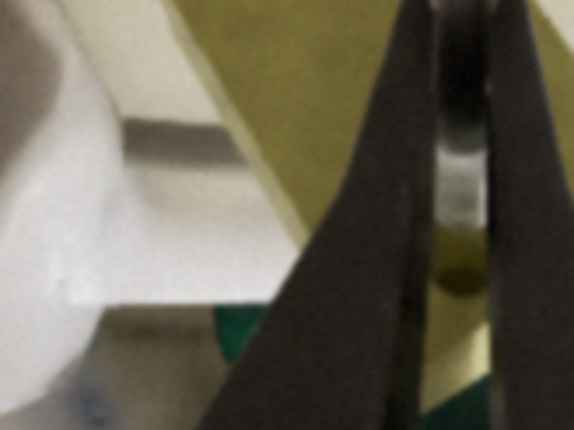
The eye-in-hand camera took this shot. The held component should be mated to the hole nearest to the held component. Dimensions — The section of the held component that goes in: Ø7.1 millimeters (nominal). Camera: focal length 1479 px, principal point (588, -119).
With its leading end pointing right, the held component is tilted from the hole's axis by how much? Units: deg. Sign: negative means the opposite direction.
1
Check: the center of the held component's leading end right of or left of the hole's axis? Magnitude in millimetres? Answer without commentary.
left, 0.4 mm
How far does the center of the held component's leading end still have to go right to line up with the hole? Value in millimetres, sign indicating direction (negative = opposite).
0.4
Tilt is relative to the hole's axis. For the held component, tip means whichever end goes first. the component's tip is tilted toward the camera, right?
yes
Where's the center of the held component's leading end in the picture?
(463, 207)
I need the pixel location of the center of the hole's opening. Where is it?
(463, 257)
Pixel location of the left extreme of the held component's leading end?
(432, 206)
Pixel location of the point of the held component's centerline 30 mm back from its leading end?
(463, 38)
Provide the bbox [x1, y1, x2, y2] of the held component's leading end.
[432, 182, 493, 232]
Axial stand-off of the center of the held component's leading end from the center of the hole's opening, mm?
21.9 mm
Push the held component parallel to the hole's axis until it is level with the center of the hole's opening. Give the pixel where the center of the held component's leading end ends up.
(461, 262)
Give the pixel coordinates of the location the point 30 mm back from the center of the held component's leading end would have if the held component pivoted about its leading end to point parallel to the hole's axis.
(466, 109)
